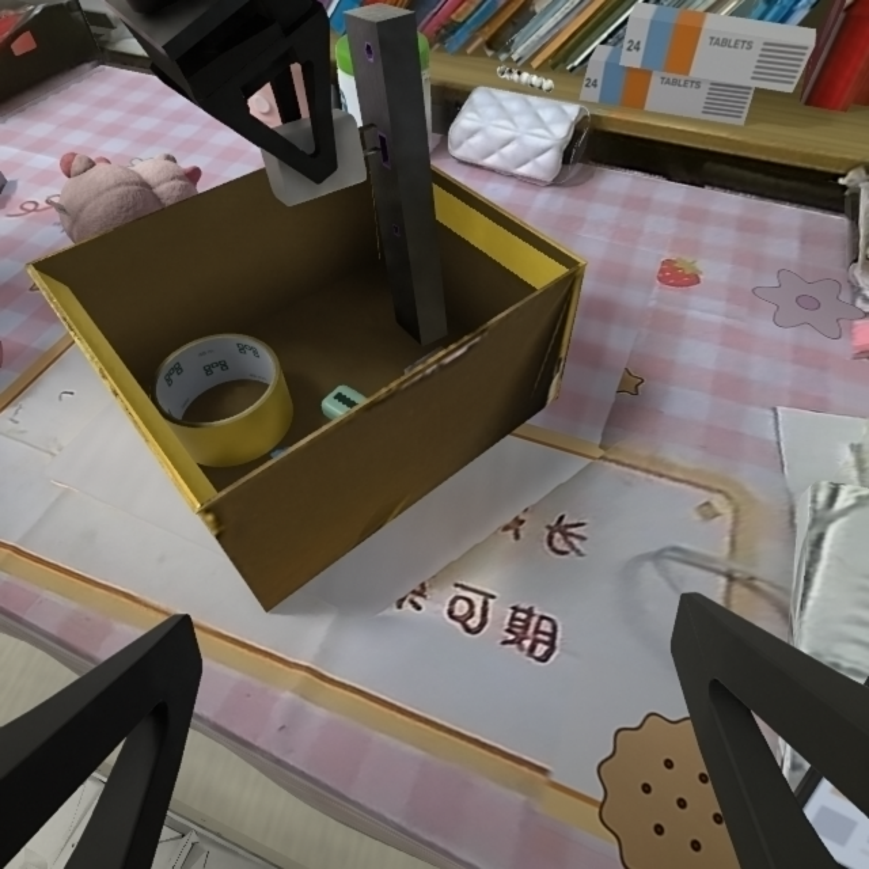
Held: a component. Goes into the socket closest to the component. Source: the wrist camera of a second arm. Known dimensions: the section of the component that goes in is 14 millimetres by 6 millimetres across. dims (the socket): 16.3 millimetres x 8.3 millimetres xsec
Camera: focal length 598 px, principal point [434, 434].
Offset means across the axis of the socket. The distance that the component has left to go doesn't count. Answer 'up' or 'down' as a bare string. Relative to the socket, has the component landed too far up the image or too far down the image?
up
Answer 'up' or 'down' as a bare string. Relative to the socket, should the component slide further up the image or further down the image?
down
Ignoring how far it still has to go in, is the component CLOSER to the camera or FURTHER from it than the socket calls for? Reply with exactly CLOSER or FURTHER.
CLOSER
